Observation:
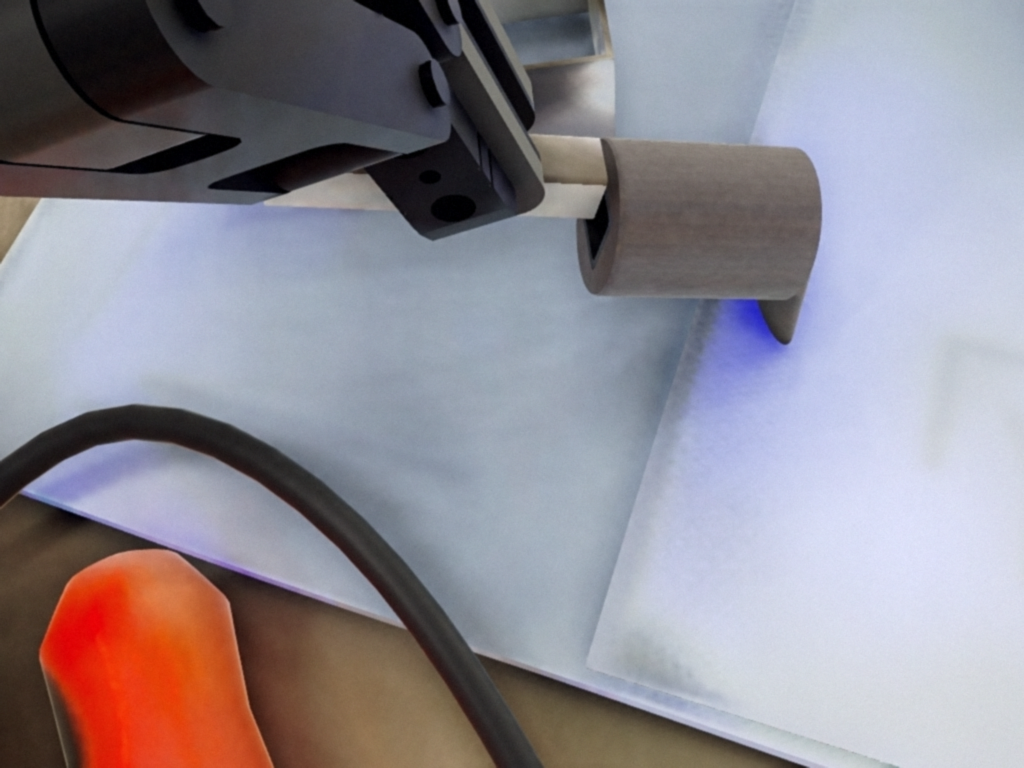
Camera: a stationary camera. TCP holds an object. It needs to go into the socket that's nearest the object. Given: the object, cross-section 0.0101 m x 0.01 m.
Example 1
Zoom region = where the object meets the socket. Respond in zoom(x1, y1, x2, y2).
zoom(480, 10, 770, 300)
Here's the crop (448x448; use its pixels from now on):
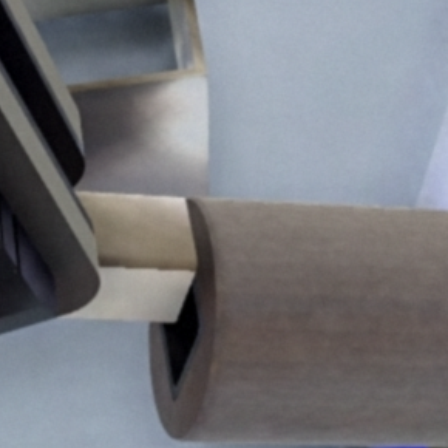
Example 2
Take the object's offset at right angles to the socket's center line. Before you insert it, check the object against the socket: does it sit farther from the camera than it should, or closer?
Closer
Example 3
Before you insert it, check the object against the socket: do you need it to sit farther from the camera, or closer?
Farther
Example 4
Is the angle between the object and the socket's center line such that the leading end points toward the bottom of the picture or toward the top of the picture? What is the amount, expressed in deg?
0°
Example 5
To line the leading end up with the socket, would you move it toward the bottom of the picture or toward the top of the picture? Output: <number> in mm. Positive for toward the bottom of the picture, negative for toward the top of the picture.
6.5
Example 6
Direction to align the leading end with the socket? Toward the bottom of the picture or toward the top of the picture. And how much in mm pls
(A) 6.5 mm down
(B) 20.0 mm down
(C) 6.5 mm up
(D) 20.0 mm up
A
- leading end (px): [179, 260]
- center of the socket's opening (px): [180, 320]
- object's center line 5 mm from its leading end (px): [134, 258]
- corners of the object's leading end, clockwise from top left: [184, 193], [198, 265], [174, 326], [161, 256]
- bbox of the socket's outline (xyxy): [161, 248, 200, 391]
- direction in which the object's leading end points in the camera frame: [0.98, 0.01, 0.22]
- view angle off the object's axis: 73°
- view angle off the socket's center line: 74°
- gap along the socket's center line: 2.1 mm
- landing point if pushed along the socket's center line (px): [197, 261]
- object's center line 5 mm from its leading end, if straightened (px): [134, 258]
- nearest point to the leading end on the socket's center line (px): [162, 319]
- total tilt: 1°
